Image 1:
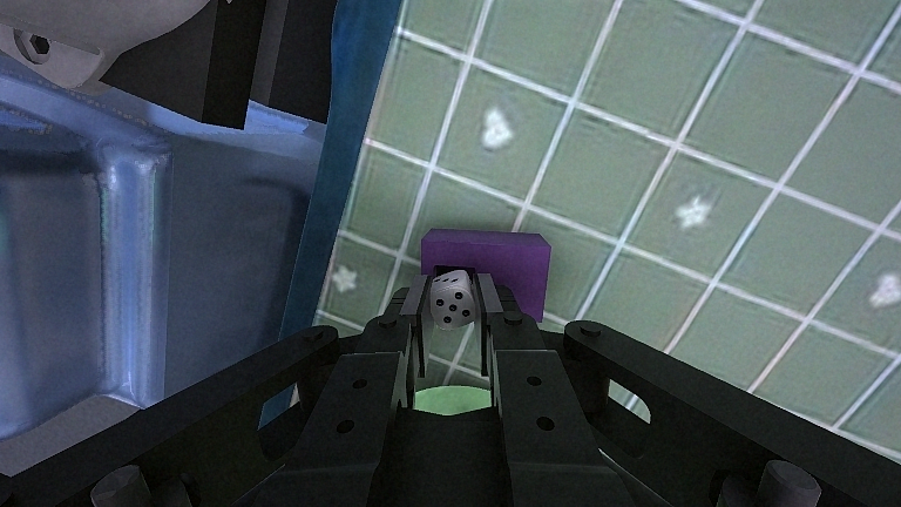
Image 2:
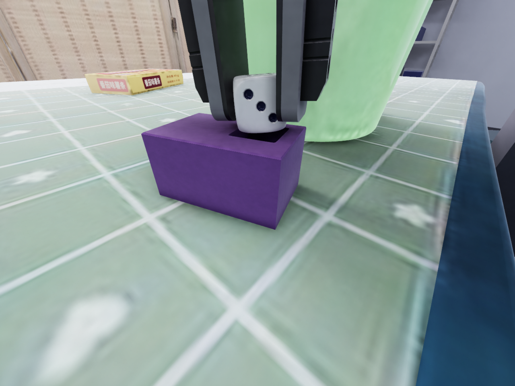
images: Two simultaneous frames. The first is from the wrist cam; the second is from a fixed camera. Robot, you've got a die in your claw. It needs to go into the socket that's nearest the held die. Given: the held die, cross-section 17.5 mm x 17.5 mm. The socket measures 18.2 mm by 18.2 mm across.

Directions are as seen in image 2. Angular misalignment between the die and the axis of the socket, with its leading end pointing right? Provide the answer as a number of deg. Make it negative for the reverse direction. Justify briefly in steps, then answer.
Leading end at x=261, y=127
10 mm back along its center line: x=260, y=98
If it were straight, that would be at x=262, y=98
The difference has a component of 2.2 px left
At about 2.81 px/mm, that's 2.2 / 2.81 = 0.8 mm
Its back end leans asin(0.8 / 10) = 5° that way, so its leading end points right
Final answer: +5
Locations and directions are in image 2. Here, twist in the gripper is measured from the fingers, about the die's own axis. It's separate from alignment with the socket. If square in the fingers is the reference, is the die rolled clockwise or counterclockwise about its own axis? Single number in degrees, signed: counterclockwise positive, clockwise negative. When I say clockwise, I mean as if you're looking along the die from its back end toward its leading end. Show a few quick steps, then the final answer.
Across its leading end, its midline runs from x=239, y=128 to x=284, y=125
Square in the fingers, that would run from x=241, y=126 to x=284, y=127
So it's rolled about 20° counterclockwise
Final answer: +20
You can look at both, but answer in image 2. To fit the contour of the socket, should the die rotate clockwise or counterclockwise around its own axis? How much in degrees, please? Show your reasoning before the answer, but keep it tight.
Across its leading end, its midline runs from x=239, y=128 to x=284, y=125
Matched to the socket, that would run from x=241, y=126 to x=283, y=128
So it's rolled about 24° counterclockwise
Final answer: 24° clockwise
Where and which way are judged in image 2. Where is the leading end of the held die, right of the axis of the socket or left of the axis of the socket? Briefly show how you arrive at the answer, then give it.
Leading end at x=261, y=127, socket at x=260, y=131
Gap along the axis ≈ 1.2 mm
Pushed straight in, it lands at x=261, y=130
Its miss has a component of 1.6 px right
Scale that way ≈ 2.61 px/mm
Offset = 1.6 / 2.61 = 0.6 mm
Final answer: right
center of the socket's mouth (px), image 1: x=453, y=286
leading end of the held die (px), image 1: x=453, y=290
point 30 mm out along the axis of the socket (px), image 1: x=445, y=318
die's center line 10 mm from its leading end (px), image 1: x=453, y=300
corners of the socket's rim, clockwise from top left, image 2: x=227, y=135, x=248, y=122, x=289, y=128, x=275, y=143
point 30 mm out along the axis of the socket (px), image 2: x=262, y=31
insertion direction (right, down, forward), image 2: [-0.01, 0.83, 0.56]
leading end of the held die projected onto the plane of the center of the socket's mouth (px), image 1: x=453, y=289
